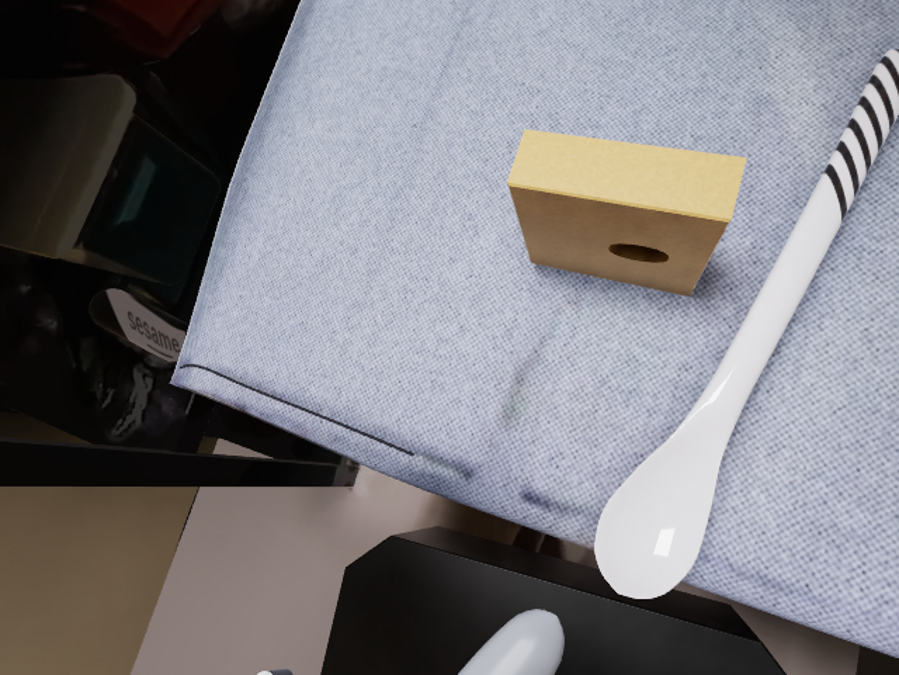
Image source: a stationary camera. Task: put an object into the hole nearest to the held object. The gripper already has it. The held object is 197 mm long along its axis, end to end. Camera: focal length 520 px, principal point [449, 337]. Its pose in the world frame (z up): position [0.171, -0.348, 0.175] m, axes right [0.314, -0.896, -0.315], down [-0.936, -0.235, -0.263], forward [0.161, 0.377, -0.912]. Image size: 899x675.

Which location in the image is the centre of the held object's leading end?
[556, 615]
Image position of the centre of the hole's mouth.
[637, 253]
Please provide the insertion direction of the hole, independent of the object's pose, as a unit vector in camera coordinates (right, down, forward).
[0.31, -0.94, 0.16]
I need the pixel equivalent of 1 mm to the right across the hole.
3.6
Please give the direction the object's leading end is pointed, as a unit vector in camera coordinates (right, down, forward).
[0.69, -0.70, 0.17]
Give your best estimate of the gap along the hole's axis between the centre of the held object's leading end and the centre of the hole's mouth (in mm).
100.1 mm
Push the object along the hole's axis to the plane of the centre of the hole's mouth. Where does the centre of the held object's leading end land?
[655, 254]
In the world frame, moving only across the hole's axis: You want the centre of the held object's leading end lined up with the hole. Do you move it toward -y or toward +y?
+y
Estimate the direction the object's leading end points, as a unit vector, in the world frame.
[0.90, -0.39, -0.18]
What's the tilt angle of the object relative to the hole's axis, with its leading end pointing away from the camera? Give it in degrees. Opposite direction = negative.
10
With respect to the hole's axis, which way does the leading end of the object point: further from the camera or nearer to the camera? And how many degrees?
Further, 10°
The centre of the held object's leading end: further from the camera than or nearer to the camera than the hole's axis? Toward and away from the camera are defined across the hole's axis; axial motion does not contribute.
Nearer
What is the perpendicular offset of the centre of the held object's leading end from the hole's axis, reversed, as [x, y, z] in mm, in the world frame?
[0.0, 4.8, -1.3]
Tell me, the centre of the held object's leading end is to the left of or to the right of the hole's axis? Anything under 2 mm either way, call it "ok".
Right
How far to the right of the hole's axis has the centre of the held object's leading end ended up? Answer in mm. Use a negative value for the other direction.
4.7
